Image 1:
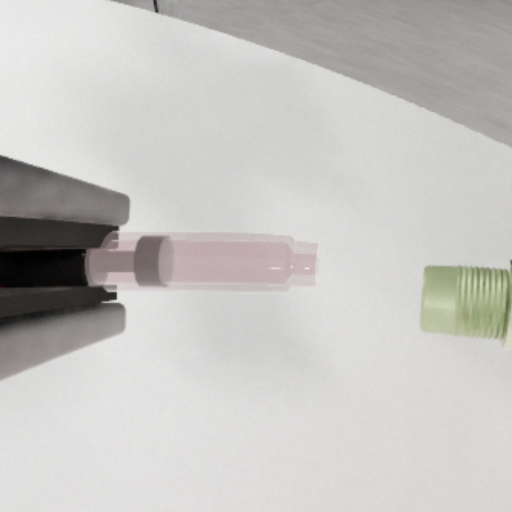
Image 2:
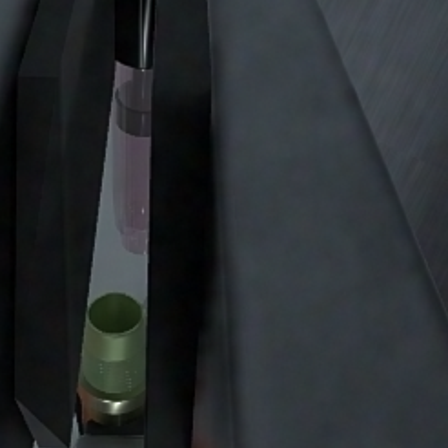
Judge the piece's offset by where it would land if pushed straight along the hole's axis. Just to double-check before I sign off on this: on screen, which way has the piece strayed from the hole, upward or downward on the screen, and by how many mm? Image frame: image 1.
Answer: Upward, 3.5 mm
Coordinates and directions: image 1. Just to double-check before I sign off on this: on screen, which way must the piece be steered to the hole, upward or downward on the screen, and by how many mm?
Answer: Downward, 3.5 mm
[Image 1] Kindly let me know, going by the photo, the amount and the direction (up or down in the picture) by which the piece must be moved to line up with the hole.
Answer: Down, 3.5 mm
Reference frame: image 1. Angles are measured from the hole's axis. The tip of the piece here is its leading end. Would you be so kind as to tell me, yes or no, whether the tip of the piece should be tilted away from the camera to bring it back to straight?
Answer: No
